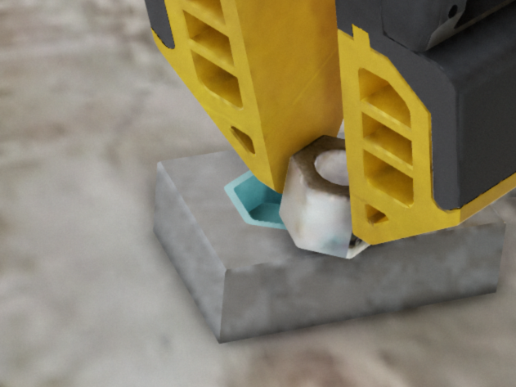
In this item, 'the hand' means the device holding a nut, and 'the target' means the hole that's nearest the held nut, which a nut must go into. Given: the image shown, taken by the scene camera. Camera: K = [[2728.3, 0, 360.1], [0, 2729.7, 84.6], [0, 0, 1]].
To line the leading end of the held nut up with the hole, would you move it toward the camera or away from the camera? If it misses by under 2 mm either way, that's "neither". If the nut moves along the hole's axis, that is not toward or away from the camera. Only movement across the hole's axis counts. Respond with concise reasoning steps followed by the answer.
Bottom at (330,224), hole at (287,196)
Gap along the axis ≈ 2.9 mm
Pushed straight in, it lands at (328,236)
Its miss has a component of 35.9 px toward the camera
Scale that way ≈ 3.05 px/mm
Offset = 35.9 / 3.05 = 11.8 mm
Answer: away
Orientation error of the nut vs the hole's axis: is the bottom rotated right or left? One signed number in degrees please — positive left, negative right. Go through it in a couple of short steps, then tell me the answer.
Bottom at (330,224)
10 mm back along its center line: (339,183)
If it were straight, that would be at (334,180)
The difference has a component of 4.6 px right
At about 5.4 px/mm, that's 4.6 / 5.4 = 0.9 mm
Its top leans asin(0.9 / 10) = 5° that way, so its bottom points left
Answer: 5
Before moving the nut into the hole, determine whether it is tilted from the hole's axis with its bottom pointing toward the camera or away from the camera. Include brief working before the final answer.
If it were straight, the nut would be seen about 55° from end-on
It's seen about 51° from end-on
Its top leans 55 - 51 = 4° toward the camera, so its bottom points away from the camera
Answer: away
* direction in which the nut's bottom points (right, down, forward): [-0.17, 0.79, 0.59]
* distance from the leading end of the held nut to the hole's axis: 14.6 mm
